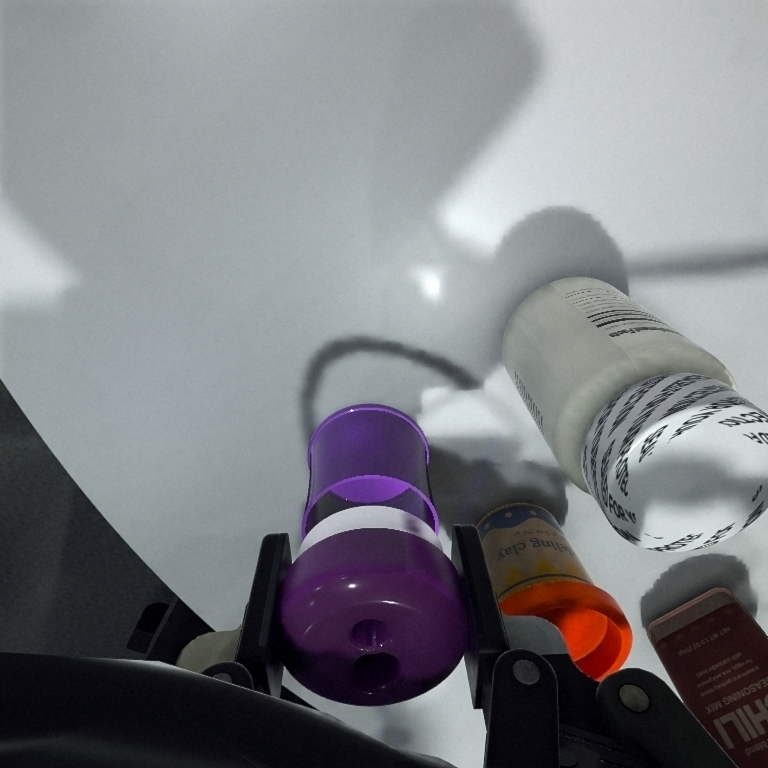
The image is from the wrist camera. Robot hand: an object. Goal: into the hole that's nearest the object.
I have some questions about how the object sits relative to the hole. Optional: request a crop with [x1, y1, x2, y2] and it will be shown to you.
[170, 300, 580, 710]
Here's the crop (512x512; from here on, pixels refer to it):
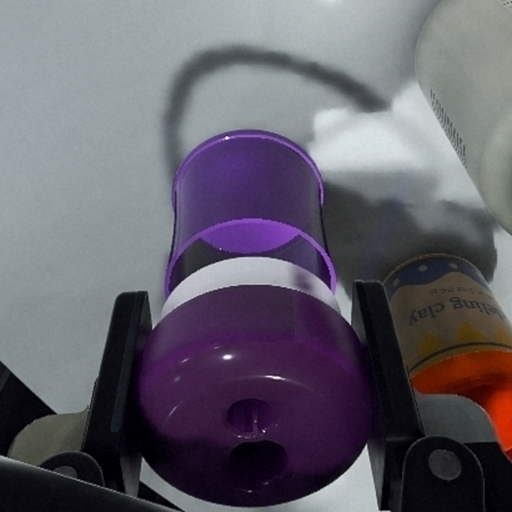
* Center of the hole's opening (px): [250, 288]
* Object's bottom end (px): [251, 330]
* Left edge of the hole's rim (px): [168, 291]
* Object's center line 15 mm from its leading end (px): [252, 386]
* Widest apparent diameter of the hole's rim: 162 px
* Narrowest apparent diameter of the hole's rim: 124 px
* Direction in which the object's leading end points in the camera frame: [-0.04, -0.43, 0.90]
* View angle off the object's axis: 44°
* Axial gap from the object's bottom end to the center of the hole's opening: 23.1 mm
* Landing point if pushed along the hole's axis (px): [249, 261]
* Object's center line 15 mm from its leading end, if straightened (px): [252, 387]
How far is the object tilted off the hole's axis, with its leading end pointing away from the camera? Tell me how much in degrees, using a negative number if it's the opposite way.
1
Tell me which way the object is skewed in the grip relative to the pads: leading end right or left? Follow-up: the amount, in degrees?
0°
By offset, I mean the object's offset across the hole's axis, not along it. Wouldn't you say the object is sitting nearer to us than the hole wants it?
Yes
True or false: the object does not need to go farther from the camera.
False
